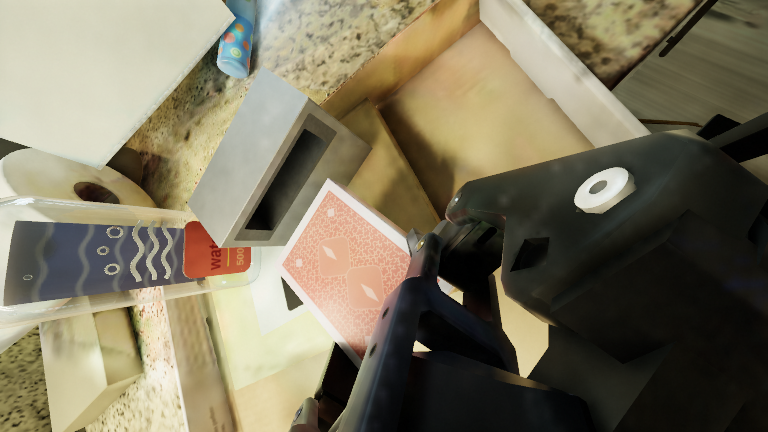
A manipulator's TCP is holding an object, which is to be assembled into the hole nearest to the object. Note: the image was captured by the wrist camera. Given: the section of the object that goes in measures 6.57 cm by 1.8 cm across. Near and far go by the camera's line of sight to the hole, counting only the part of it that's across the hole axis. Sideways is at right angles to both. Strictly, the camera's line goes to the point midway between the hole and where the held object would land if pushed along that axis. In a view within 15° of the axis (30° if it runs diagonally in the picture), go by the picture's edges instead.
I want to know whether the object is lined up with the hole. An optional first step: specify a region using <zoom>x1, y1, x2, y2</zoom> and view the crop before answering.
<zoom>160, 60, 460, 360</zoom>
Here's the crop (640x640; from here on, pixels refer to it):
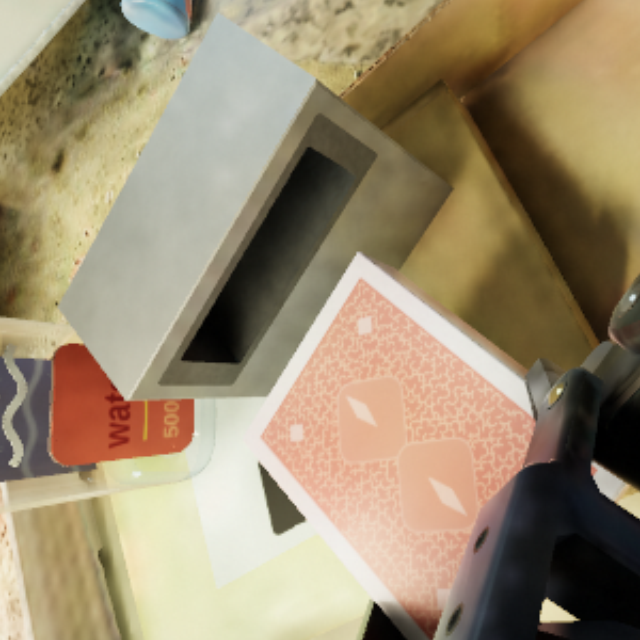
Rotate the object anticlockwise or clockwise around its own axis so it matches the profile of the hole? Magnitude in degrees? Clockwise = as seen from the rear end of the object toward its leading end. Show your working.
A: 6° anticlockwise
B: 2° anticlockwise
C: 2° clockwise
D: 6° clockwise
Across its leading end, its midline runs from [262, 438] to [376, 259]
Matched to the hole, that would run from [265, 438] to [374, 258]
So it's rolled about 2° clockwise
Answer: B
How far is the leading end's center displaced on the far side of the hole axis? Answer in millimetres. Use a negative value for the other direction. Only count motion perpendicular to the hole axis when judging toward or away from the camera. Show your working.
Leading end at [318, 351], hole at [270, 266]
Gap along the axis ≈ 18.1 mm
Pushed straight in, it lands at [283, 316]
Its miss has a component of 46.1 px further from the camera
Scale that way ≈ 2.29 px/mm
Offset = 46.1 / 2.29 = 20.1 mm
Answer: 20.1
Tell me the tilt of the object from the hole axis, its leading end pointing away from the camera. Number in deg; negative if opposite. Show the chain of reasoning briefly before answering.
Leading end at [318, 351]
50 mm back along its center line: [432, 459]
If it were straight, that would be at [432, 464]
The difference has a component of 3.7 px nearer to the camera
At about 1.07 px/mm, that's 3.7 / 1.07 = 3.5 mm
Its rear end leans asin(3.5 / 50) = 4° that way, so its leading end points further from the camera
Answer: 4
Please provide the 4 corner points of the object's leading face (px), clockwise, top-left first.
[357, 250], [393, 267], [284, 437], [238, 439]
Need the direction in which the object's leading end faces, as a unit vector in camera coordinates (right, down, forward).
[-0.72, -0.55, 0.43]
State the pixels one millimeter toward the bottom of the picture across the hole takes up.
3.6
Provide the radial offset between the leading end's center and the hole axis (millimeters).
21.6 mm
